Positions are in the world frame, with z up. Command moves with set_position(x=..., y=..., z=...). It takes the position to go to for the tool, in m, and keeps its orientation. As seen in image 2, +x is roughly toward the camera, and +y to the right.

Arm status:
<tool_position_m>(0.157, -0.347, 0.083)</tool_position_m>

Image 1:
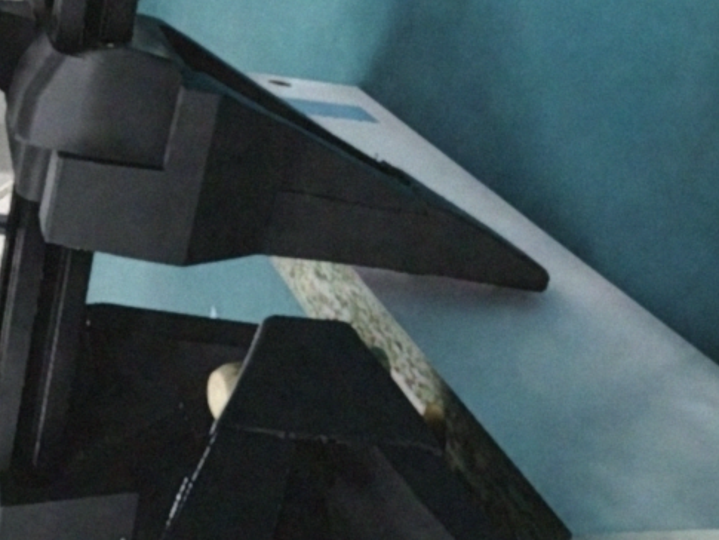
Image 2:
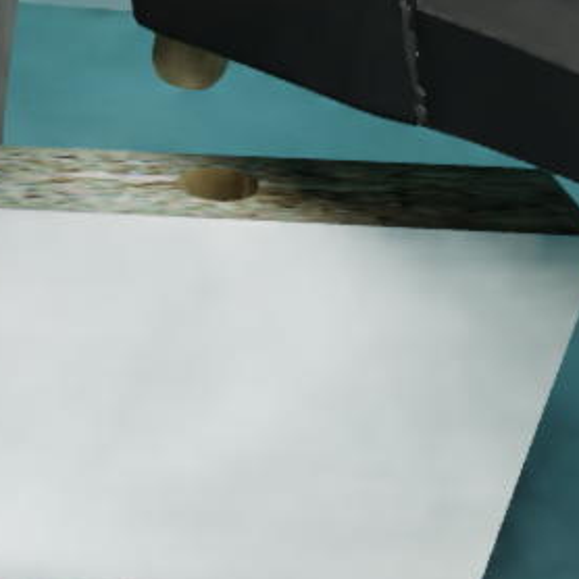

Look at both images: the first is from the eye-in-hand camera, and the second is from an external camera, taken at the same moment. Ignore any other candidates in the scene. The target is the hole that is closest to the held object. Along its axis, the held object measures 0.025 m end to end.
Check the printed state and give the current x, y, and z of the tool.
(0.157, -0.347, 0.083)
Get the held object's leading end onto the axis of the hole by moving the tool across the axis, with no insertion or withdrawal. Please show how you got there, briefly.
Now at (0.157, -0.347, 0.083)
Move by (0.007, 0.004, 0.000)
x: 0.157 + 0.007 = 0.164
y: -0.347 + 0.004 = -0.343
z: 0.083 + 0.000 = 0.083
Answer: set_position(x=0.164, y=-0.343, z=0.083)
